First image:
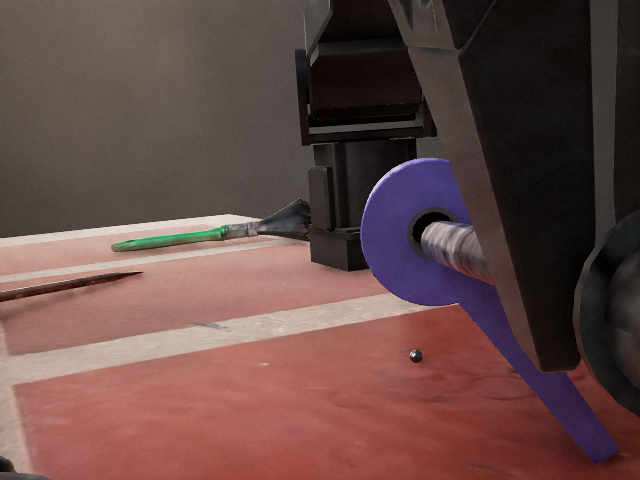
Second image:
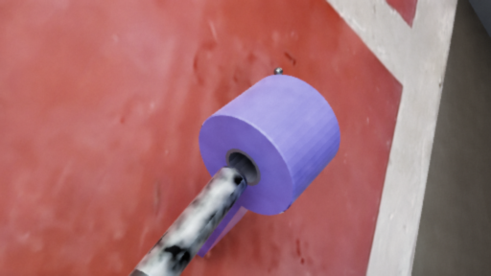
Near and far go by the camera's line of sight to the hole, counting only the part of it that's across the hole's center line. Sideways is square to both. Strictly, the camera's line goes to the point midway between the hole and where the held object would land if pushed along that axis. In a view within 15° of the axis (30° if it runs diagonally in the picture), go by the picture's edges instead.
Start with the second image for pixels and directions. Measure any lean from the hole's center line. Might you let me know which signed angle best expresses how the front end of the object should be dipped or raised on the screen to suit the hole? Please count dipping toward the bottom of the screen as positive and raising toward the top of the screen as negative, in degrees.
+7.5°
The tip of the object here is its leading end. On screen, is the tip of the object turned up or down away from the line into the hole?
up
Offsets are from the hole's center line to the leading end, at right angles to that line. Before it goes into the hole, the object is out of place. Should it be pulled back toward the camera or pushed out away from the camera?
Pulled back
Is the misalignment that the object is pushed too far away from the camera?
Yes
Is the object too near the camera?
No
